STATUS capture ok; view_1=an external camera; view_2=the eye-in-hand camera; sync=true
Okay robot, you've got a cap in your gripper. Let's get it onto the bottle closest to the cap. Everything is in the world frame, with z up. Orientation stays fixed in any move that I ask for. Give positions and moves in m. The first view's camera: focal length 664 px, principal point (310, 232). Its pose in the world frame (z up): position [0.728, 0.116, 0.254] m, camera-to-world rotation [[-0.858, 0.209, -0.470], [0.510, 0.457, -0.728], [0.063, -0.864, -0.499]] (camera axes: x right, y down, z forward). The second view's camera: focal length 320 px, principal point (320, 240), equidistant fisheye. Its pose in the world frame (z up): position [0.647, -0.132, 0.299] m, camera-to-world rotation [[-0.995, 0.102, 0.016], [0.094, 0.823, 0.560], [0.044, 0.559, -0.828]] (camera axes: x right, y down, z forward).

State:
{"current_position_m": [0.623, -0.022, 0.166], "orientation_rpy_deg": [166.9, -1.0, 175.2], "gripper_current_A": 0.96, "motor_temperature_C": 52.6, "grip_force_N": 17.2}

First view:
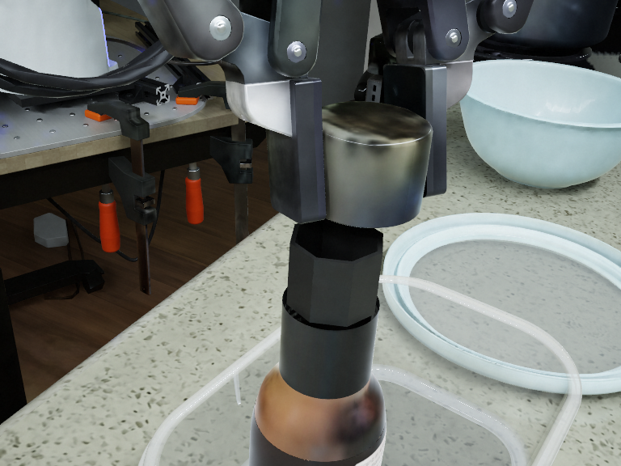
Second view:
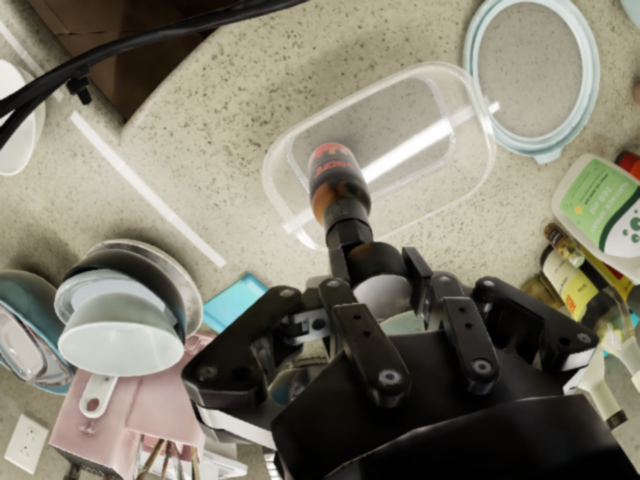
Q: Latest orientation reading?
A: [166.9, -1.0, 175.2]
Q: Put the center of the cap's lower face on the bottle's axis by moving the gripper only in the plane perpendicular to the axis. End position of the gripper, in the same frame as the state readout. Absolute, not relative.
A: [0.632, -0.020, 0.166]
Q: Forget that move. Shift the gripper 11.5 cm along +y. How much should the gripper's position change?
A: [0.000, 0.115, 0.000]
